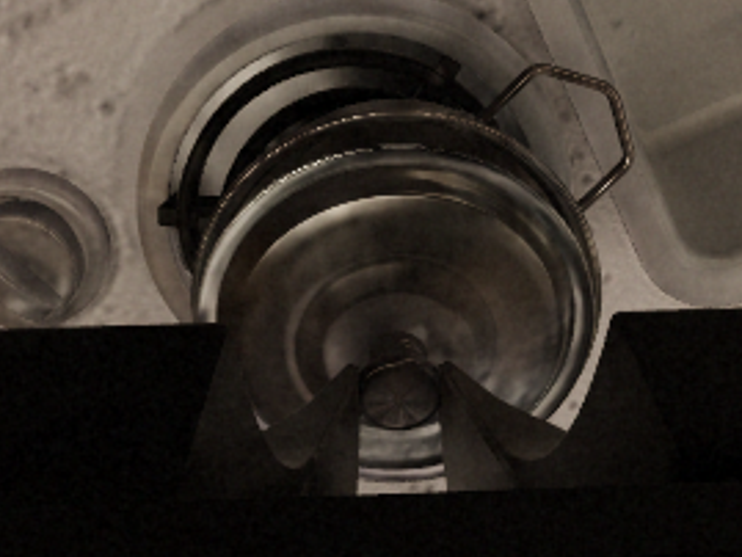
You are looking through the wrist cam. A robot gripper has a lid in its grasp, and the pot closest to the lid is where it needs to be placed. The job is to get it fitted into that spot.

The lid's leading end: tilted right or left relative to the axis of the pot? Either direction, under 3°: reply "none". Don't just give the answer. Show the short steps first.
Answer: Leading end at (396, 322)
20 mm back along its center line: (399, 394)
If it were straight, that would be at (399, 386)
The difference has a component of 0.5 px left
At about 4.95 px/mm, that's 0.5 / 4.95 = 0.1 mm
Its back end leans asin(0.1 / 20) = 0° that way
Answer: none

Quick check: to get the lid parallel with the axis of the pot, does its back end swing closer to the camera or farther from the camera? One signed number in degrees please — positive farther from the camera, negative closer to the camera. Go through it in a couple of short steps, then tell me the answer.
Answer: If it were straight, the lid would be seen about 35° from end-on
It's seen about 41° from end-on
Its back end leans 41 - 35 = 6° farther from the camera, so its leading end points closer to the camera
Answer: -6

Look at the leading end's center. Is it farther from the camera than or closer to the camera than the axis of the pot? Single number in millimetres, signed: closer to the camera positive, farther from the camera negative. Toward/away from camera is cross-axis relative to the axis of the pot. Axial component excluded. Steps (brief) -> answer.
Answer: Leading end at (396, 322), pot at (397, 306)
Gap along the axis ≈ 7.4 mm
Pushed straight in, it lands at (396, 303)
Its miss has a component of 2.8 px closer to the camera
Scale that way ≈ 3.76 px/mm
Offset = 2.8 / 3.76 = 0.7 mm
Answer: 0.7

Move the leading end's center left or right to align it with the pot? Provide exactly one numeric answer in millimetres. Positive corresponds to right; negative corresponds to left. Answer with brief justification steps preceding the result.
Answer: Leading end at (396, 322), pot at (397, 306)
Gap along the axis ≈ 7.4 mm
Pushed straight in, it lands at (396, 303)
Its miss has a component of 1.7 px left
Scale that way ≈ 4.13 px/mm
Offset = 1.7 / 4.13 = 0.4 mm
Answer: 0.4
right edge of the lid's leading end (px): (593, 314)
